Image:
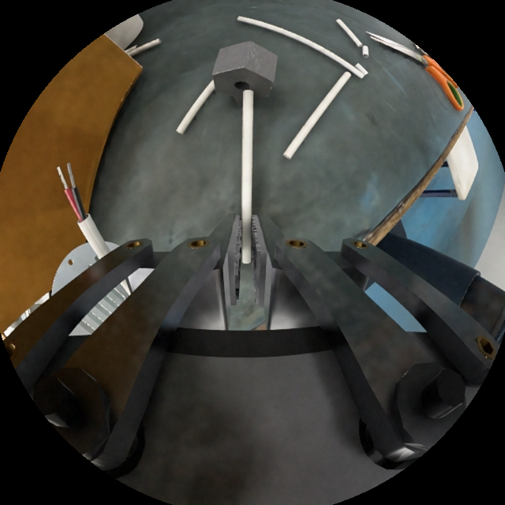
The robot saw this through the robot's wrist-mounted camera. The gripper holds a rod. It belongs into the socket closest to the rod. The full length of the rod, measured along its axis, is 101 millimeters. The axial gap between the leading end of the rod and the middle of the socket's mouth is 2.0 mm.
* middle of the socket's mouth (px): [242, 85]
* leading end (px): [248, 91]
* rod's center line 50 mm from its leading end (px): [246, 177]
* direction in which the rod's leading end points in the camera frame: [0.02, -0.90, -0.43]
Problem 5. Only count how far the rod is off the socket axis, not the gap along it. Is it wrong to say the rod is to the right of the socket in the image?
No
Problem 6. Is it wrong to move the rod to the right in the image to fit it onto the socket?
Yes
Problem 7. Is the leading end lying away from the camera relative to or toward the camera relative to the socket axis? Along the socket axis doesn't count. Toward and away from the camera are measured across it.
away
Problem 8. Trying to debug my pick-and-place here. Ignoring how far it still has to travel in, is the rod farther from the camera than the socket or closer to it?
Farther
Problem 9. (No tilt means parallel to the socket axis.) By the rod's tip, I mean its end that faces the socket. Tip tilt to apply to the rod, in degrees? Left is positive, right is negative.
-8°
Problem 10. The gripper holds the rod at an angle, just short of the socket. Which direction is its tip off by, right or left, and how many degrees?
Left, 8 degrees
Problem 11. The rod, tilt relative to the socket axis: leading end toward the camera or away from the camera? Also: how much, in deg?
toward, 7°
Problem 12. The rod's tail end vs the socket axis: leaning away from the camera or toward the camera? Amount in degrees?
away, 7°
